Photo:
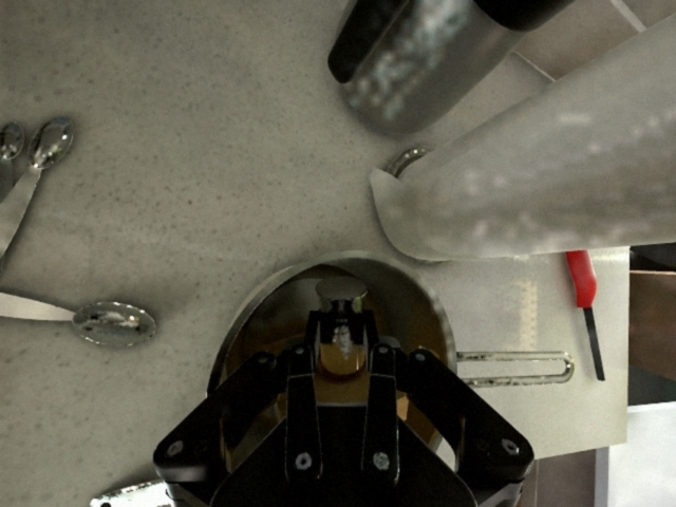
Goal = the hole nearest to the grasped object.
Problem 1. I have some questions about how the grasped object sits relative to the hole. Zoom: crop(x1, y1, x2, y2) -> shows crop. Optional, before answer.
crop(260, 280, 430, 450)
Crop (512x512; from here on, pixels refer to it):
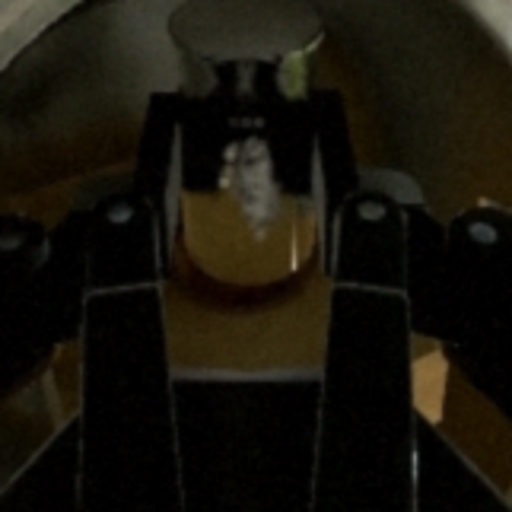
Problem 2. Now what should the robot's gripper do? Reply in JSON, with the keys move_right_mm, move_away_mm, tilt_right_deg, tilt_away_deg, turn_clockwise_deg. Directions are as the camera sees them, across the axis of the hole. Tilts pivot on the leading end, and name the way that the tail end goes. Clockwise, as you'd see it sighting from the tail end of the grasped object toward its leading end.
{"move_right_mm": -2.1, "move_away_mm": -0.4, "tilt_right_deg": 0, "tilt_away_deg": -4, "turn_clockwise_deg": 0}
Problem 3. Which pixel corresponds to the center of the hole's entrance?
(241, 249)
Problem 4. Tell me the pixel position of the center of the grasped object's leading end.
(249, 237)
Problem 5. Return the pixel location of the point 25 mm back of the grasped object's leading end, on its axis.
(247, 152)
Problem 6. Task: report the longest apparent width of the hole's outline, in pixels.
133
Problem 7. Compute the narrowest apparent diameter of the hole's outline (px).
106
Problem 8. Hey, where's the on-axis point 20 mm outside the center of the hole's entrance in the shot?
(239, 187)
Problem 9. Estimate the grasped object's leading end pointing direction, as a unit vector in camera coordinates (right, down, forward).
[0.02, 0.94, 0.33]
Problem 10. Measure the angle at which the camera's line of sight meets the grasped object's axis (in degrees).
48
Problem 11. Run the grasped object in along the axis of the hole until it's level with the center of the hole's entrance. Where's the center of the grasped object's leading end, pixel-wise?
(249, 247)
